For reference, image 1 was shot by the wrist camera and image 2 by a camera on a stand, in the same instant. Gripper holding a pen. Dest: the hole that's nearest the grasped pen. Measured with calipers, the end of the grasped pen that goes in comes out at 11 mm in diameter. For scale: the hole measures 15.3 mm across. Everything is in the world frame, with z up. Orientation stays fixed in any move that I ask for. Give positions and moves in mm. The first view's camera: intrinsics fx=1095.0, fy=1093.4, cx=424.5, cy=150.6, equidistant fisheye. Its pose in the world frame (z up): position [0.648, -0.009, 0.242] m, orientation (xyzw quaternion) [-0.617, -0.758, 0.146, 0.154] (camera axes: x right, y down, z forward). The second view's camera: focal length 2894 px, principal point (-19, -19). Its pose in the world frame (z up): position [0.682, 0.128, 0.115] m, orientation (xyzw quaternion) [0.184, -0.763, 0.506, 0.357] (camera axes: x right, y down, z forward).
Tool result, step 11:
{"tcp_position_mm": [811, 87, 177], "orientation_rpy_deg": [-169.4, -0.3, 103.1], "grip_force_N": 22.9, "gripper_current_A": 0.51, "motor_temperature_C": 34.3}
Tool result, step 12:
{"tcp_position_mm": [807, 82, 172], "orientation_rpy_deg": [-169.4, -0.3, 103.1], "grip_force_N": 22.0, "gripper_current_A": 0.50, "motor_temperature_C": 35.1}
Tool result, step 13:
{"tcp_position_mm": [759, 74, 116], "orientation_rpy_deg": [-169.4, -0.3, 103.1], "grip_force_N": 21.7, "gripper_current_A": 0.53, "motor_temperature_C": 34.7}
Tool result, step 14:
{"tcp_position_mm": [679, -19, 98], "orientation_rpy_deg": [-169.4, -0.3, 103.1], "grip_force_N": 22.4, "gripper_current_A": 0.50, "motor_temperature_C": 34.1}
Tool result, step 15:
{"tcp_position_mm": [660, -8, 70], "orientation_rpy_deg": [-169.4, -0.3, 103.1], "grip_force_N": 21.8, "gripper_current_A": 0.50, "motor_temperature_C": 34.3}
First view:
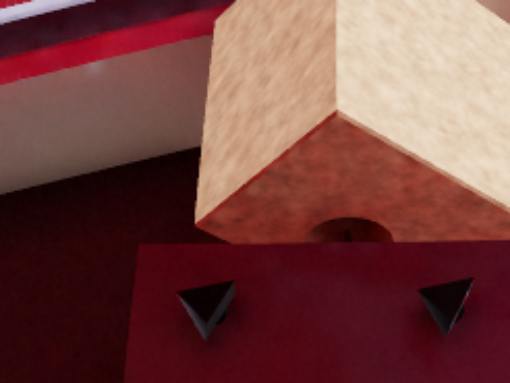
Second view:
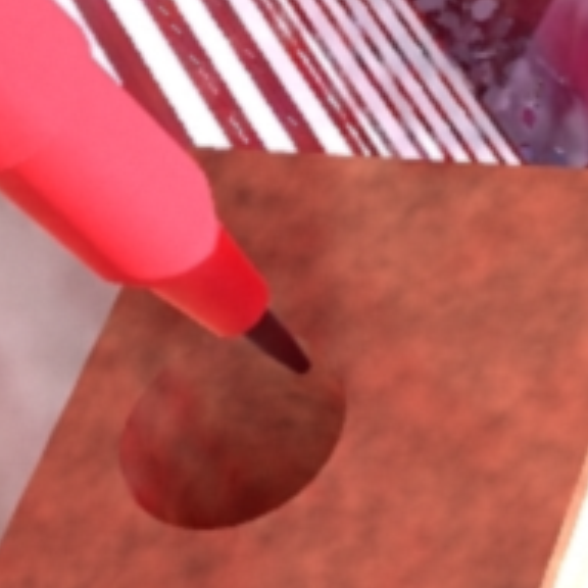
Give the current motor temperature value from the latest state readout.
34.3 C
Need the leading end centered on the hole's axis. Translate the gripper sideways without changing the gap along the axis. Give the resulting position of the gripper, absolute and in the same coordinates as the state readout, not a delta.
[662, -7, 64]
